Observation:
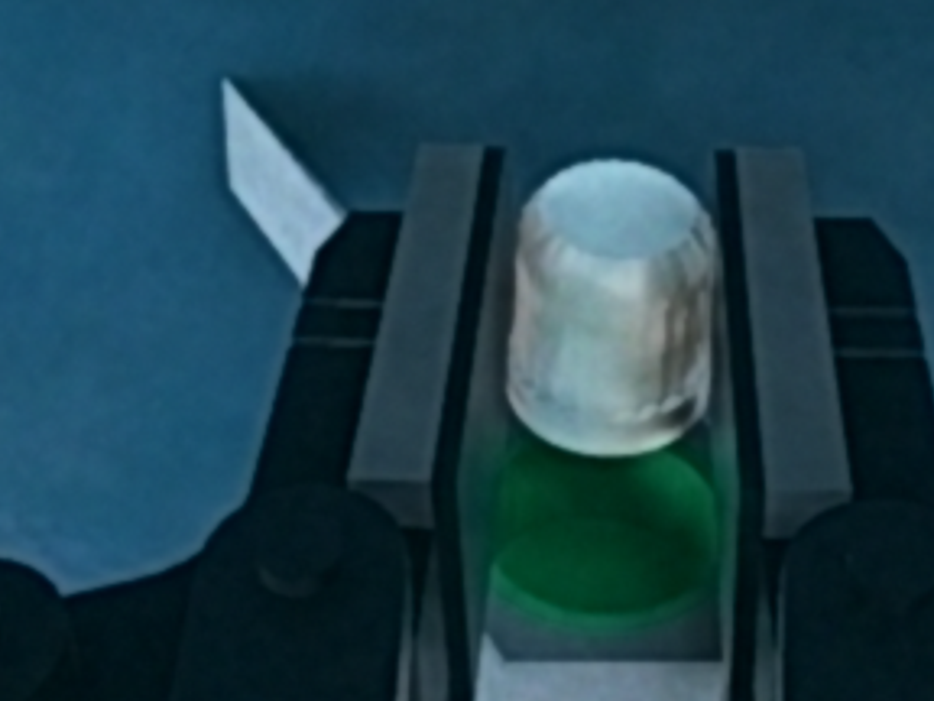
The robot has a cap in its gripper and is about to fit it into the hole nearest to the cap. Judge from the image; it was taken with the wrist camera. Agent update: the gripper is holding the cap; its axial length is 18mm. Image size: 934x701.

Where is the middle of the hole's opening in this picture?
[601, 519]

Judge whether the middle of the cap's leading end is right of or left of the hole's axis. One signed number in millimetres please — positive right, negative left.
-0.5

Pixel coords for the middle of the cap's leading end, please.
[608, 383]

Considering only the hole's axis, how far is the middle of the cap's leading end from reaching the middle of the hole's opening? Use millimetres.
13.1 mm

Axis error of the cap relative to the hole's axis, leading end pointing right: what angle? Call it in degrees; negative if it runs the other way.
1

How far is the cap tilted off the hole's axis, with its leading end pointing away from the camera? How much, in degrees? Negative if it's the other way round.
1

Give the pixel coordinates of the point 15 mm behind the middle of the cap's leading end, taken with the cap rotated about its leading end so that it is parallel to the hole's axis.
[621, 234]

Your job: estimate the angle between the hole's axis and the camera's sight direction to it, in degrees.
43°

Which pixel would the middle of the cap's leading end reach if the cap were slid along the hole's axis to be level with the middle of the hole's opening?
[597, 499]

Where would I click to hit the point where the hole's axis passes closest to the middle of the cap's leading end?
[612, 402]

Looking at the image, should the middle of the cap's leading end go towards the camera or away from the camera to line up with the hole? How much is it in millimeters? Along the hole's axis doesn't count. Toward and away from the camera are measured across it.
towards, 2.1 mm

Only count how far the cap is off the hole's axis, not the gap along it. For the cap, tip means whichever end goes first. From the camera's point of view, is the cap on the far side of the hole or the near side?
The far side
